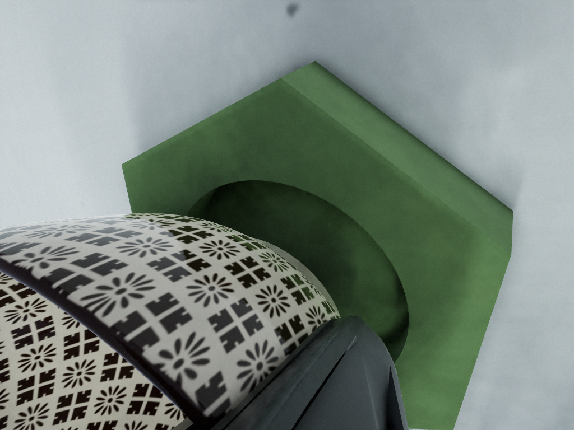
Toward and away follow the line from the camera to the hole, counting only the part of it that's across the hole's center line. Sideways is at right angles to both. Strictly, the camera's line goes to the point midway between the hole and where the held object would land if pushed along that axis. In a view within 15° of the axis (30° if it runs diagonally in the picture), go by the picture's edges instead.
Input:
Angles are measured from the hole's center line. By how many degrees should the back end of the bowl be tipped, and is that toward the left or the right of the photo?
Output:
4°, toward the right.
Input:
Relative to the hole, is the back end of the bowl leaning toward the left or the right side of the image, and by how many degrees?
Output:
Toward the left side, 4 degrees
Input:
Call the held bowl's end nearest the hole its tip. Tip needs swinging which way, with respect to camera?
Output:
Away from the camera.
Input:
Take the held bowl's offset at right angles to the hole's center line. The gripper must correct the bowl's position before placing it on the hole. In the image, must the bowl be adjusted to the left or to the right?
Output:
To the right
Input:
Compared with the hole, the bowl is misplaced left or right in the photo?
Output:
Left
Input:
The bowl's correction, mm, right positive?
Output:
1 mm
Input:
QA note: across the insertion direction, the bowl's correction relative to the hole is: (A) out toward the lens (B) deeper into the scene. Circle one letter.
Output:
A
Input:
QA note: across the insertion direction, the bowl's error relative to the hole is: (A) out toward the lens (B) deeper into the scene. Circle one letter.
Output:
B
